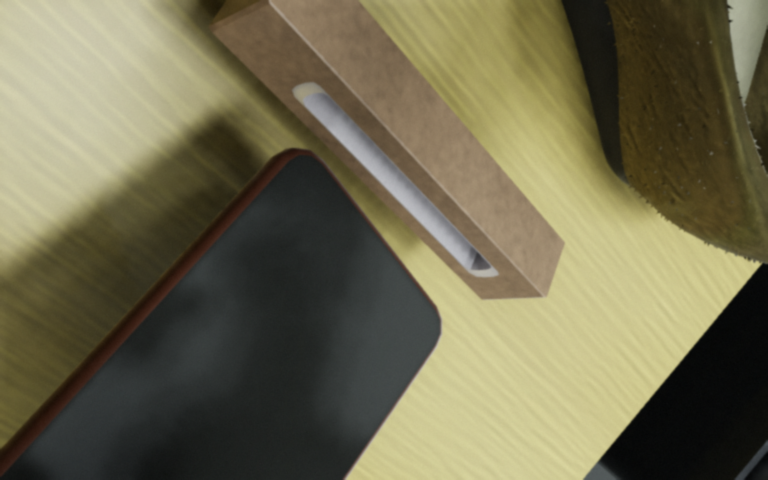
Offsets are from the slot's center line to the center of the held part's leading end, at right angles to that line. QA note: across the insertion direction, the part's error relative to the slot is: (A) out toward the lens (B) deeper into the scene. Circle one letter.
B
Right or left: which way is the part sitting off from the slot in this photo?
left
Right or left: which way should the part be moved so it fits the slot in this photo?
right
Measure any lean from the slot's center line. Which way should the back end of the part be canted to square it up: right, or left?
It should be canted right.
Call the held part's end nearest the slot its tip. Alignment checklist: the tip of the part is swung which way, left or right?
right
